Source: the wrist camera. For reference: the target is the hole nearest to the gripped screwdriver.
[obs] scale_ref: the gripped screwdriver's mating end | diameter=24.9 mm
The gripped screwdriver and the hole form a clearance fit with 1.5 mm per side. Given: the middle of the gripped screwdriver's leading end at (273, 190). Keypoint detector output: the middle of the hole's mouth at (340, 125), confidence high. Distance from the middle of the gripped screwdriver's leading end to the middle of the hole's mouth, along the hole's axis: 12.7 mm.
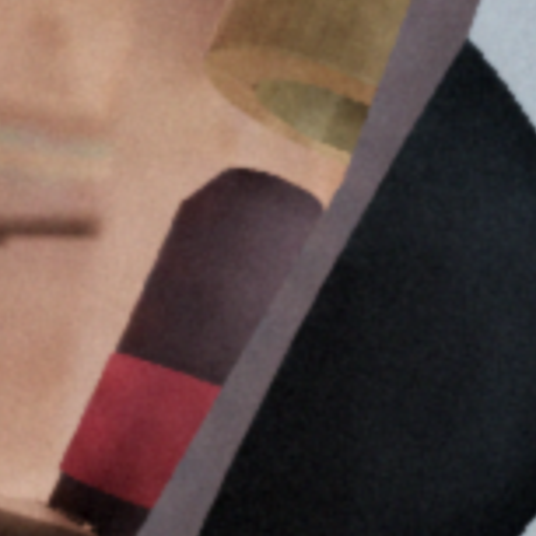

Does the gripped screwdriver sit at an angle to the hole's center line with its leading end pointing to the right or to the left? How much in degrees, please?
Left, 2°
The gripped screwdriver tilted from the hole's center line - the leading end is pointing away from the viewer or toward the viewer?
Away
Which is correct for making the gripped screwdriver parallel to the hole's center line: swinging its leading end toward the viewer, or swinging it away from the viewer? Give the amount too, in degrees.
Toward, 5°
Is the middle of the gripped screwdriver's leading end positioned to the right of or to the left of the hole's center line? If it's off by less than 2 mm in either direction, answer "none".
Left
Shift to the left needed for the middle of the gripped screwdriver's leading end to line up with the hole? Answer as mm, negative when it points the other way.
-5.5
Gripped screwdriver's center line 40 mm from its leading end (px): (175, 452)
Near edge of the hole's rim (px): (353, 98)
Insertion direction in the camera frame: [0.37, -0.92, 0.14]
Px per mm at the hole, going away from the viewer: 1.9
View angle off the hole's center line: 74°
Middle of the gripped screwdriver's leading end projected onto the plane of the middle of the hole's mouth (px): (305, 114)
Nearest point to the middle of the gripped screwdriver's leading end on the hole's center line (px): (308, 202)
